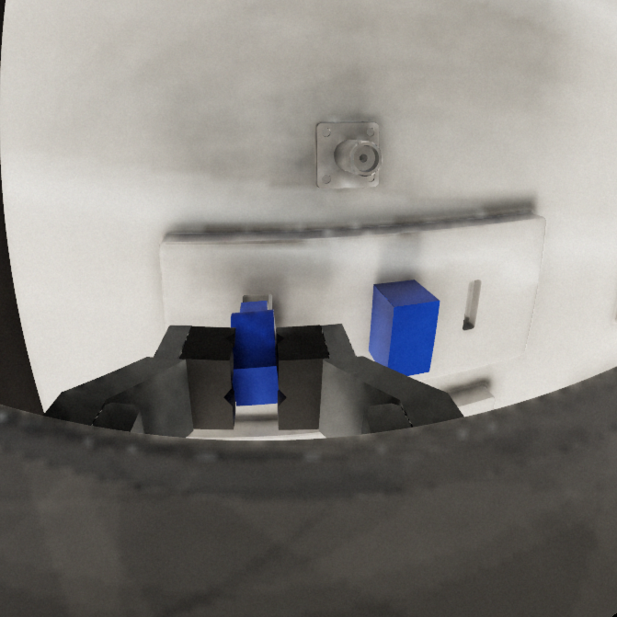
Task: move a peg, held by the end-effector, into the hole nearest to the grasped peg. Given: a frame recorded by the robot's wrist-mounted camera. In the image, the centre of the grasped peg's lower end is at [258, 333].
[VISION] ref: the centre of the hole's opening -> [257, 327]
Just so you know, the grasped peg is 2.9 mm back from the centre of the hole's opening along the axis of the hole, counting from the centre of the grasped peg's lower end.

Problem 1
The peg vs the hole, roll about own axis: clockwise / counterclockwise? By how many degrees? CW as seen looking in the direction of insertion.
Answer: Counterclockwise, 5.1 degrees
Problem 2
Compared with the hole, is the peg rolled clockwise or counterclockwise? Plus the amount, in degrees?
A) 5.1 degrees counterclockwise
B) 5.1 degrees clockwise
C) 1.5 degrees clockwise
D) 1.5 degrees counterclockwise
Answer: A
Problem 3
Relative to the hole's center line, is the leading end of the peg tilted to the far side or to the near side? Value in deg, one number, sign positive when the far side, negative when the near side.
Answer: 1.4
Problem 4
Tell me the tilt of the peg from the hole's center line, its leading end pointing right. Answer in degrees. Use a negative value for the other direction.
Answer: 3.7
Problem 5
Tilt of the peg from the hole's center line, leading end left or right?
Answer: Right
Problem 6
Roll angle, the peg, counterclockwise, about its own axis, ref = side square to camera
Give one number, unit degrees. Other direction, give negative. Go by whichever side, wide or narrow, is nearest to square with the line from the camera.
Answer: 8.2
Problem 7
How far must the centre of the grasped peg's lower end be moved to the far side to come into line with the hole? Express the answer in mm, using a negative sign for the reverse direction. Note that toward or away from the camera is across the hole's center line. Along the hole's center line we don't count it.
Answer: 0
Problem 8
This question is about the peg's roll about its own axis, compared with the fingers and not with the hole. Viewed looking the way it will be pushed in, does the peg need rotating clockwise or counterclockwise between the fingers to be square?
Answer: clockwise
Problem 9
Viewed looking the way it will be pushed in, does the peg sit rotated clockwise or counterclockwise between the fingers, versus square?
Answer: counterclockwise
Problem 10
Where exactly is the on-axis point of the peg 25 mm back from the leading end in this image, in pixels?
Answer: [255, 386]
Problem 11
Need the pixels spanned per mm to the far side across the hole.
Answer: 3.2
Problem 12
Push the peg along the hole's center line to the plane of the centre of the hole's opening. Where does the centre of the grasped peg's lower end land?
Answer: [257, 328]
